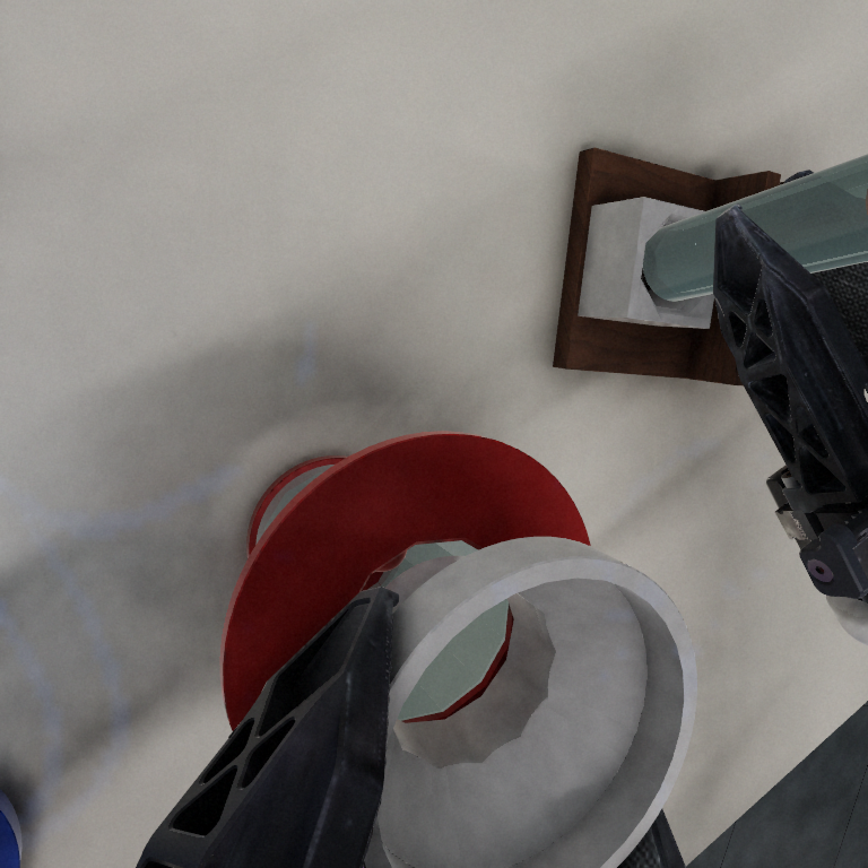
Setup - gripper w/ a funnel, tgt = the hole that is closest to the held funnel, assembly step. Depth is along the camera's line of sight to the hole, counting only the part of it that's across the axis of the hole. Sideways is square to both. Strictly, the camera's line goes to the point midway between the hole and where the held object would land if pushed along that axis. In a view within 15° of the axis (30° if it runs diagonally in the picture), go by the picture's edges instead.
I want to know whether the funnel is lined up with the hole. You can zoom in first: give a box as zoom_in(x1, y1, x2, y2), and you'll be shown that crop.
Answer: zoom_in(240, 400, 620, 780)
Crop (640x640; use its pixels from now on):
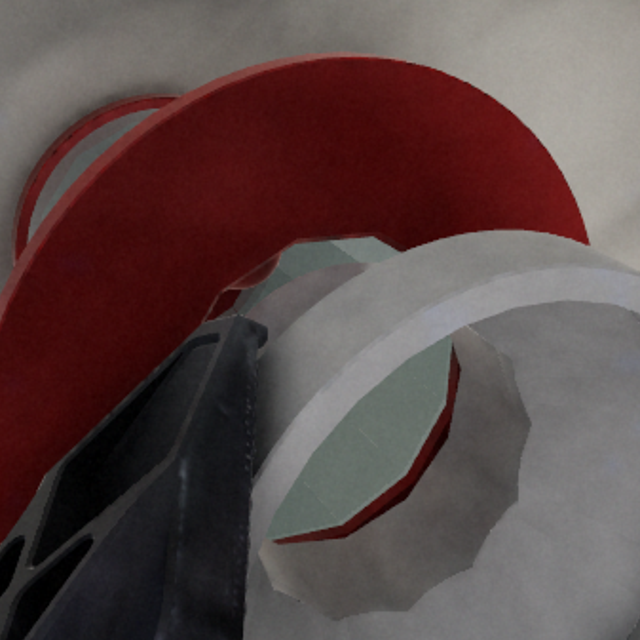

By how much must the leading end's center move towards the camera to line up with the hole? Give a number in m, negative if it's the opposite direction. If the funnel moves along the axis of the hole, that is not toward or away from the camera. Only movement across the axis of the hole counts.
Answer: -0.004

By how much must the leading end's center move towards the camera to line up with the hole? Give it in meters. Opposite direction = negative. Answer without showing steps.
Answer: -0.004

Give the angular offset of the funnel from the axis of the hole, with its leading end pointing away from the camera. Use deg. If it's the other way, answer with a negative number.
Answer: 1

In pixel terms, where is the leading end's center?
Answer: [335, 408]

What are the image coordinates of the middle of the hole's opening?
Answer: [326, 398]

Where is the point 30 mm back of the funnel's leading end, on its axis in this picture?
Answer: [465, 540]

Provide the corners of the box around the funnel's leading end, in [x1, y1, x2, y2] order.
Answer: [187, 258, 468, 555]

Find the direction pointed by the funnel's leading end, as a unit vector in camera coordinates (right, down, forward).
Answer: [-0.43, -0.17, 0.89]

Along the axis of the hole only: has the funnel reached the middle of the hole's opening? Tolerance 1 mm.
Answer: No

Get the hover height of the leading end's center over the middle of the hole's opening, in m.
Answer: 0.008 m

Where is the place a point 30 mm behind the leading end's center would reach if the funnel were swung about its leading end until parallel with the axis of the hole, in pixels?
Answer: [471, 539]

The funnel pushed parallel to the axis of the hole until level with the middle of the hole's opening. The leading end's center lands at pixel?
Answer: [309, 382]
